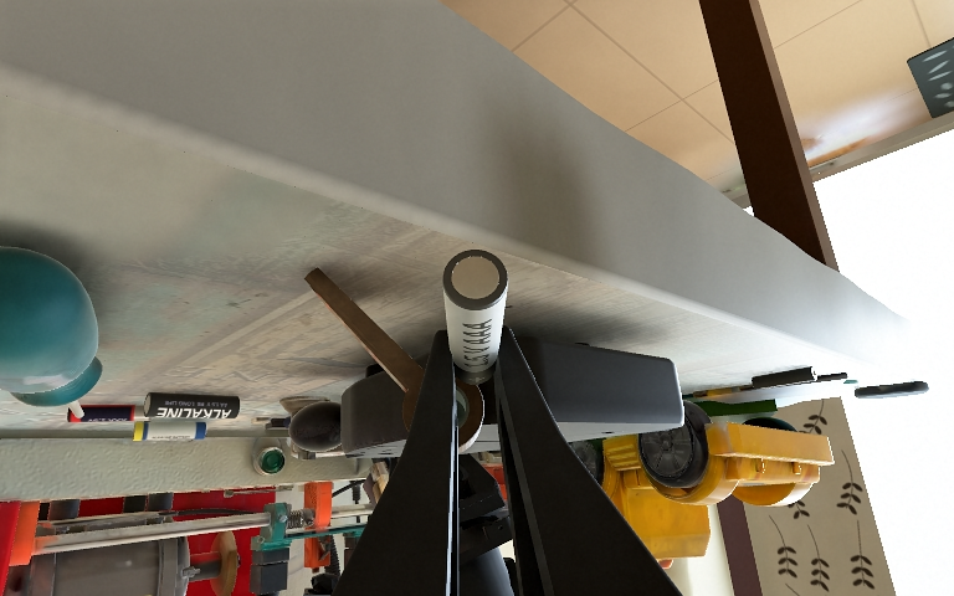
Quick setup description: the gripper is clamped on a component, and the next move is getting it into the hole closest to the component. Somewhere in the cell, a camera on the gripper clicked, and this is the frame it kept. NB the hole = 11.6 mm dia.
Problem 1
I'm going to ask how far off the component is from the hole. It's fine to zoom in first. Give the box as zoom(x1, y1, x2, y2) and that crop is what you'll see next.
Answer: zoom(370, 260, 580, 470)
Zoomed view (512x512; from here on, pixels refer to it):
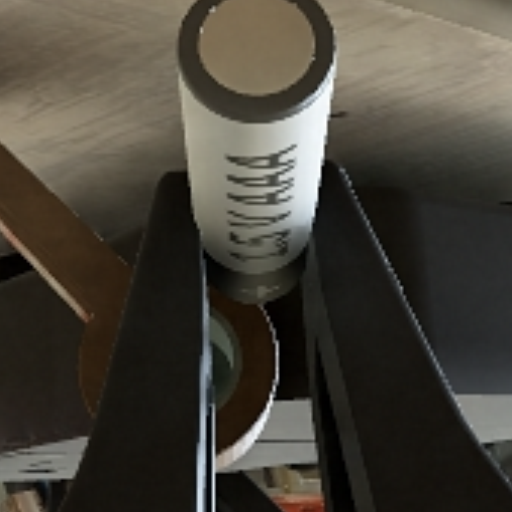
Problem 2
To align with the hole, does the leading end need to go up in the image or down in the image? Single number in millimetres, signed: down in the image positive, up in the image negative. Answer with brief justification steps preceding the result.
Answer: Leading end at [253, 256], hole at [178, 360]
Gap along the axis ≈ 20.1 mm
Pushed straight in, it lands at [250, 292]
Its miss has a component of 68.4 px up in the image
Scale that way ≈ 9.34 px/mm
Offset = 68.4 / 9.34 = 7.3 mm
Answer: 7.3
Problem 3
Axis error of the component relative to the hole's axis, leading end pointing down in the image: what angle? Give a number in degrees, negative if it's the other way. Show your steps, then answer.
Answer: Leading end at [253, 256]
30 mm back along its center line: [255, 129]
If it were straight, that would be at [259, 174]
The difference has a component of 45.6 px up in the image
At about 13.2 px/mm, that's 45.6 / 13.2 = 3.5 mm
Its rear end leans asin(3.5 / 30) = 7° that way, so its leading end points down in the image
Answer: 7
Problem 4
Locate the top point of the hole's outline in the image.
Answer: [179, 306]
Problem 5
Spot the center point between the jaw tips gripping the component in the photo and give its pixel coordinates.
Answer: [249, 198]
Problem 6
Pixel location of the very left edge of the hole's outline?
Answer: [123, 360]
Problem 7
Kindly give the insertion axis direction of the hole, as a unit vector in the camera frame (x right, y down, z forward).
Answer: [-0.02, 0.31, 0.95]
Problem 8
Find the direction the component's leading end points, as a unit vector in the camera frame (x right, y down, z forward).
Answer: [-0.01, 0.42, 0.91]
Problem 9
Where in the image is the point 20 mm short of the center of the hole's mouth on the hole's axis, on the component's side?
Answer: [169, 334]
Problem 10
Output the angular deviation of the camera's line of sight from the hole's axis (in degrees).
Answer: 7 degrees
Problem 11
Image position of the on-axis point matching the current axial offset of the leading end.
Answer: [169, 334]
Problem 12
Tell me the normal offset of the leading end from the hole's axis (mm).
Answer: 10.6 mm
